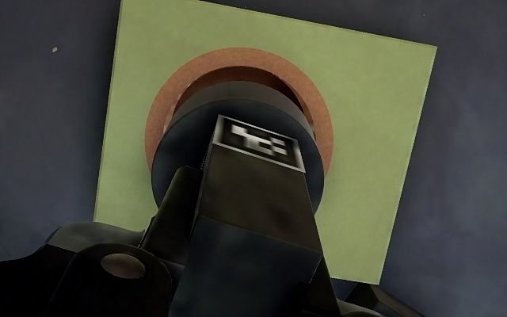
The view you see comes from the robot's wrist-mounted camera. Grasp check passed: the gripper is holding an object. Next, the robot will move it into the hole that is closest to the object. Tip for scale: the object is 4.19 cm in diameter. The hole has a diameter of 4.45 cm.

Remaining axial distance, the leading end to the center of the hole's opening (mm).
Hard to tell when looking along the axis: probably 4 to 20 mm. A side view would settle it.

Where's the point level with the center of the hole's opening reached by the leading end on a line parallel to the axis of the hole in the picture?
[239, 150]

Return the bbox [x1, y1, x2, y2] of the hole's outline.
[162, 66, 315, 217]

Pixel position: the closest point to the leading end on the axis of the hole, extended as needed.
[239, 148]

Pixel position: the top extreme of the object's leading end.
[238, 80]

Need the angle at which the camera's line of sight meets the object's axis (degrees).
21 degrees

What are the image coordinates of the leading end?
[239, 155]

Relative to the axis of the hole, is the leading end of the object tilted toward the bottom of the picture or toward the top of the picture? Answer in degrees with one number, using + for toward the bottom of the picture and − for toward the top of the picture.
-10

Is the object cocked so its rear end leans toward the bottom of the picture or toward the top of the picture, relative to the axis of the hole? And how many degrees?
Down, 10 degrees

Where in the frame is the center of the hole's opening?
[239, 144]

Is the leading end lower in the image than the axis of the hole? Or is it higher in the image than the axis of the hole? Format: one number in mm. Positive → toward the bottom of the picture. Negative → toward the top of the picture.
2.0

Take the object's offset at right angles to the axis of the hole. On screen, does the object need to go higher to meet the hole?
Yes

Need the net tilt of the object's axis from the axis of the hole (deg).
11 degrees
